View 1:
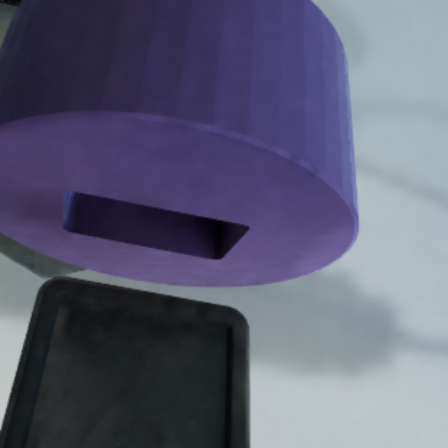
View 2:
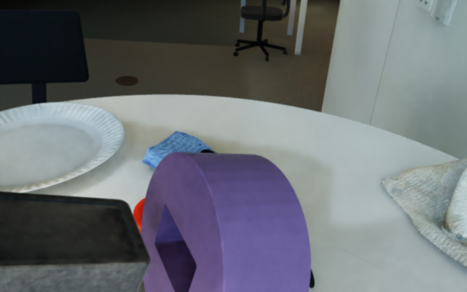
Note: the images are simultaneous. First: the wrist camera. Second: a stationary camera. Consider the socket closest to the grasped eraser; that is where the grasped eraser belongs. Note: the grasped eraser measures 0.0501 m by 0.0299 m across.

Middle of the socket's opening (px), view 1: [149, 228]
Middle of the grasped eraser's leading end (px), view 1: [139, 310]
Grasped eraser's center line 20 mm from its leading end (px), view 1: [128, 392]
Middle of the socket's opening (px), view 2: [173, 253]
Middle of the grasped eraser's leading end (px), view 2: [131, 250]
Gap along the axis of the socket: 25 mm
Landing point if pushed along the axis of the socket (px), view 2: [175, 246]
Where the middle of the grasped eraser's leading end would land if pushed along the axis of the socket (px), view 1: [152, 222]

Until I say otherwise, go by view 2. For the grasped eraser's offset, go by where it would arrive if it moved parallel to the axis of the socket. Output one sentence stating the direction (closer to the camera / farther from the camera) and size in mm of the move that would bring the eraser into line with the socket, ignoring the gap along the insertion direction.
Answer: Move it 4 mm farther from the camera.

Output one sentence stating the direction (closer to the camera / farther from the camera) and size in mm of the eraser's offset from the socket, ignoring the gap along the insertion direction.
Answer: The eraser is 4 mm closer to the camera.

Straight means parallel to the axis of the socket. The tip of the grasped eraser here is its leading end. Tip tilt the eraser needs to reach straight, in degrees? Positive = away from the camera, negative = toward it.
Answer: -5.3°
